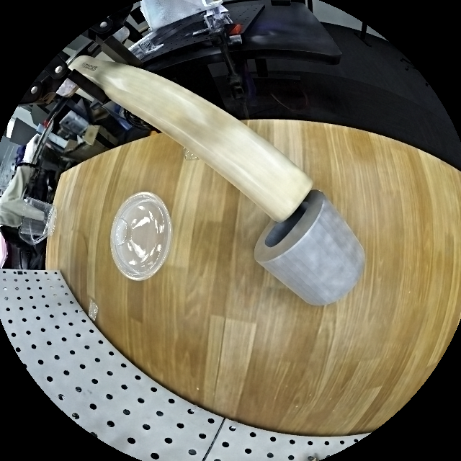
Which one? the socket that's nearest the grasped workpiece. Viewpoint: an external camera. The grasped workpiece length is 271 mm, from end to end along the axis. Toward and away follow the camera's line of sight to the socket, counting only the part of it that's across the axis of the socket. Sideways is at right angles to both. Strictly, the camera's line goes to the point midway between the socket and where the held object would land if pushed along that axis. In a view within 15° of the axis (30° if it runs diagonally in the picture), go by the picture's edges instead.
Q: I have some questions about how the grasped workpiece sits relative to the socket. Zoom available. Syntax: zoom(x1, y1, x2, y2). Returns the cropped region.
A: zoom(130, 50, 390, 310)
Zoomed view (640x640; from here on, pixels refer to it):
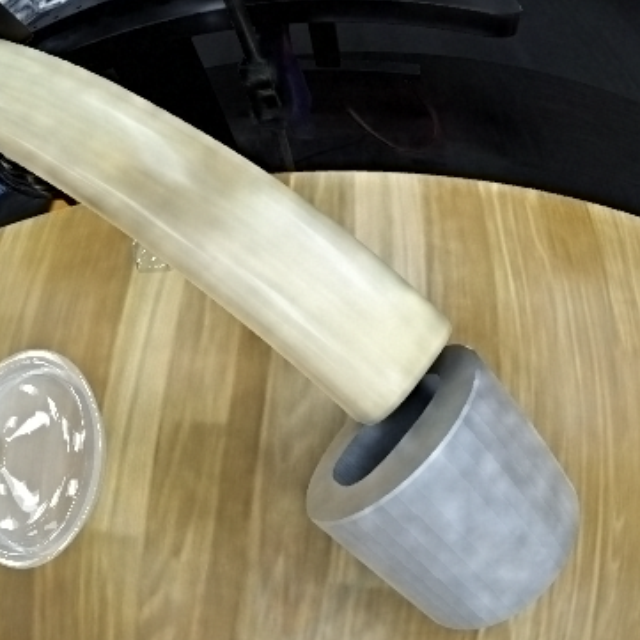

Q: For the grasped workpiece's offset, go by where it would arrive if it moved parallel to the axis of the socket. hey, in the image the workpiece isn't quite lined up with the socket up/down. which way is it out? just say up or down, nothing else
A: up

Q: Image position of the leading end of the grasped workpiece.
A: [408, 376]

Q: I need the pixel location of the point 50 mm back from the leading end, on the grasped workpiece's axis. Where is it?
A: [213, 215]

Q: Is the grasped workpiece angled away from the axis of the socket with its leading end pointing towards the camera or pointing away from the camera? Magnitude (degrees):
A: Towards, 2.8°

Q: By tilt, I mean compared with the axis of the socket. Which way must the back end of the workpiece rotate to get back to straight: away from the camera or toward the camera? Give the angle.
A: Toward the camera, 2.8°

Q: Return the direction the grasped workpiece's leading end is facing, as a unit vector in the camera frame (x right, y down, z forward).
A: [0.77, 0.63, 0.08]

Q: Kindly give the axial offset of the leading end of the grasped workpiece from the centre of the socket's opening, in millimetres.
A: 2.2 mm

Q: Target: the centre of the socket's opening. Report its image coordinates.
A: [384, 427]

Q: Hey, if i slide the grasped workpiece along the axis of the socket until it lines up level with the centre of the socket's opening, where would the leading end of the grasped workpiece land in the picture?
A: [415, 383]

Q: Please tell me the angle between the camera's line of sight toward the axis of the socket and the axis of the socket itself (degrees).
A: 69.8°

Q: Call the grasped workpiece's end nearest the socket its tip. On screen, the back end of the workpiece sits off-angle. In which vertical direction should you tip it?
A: Up
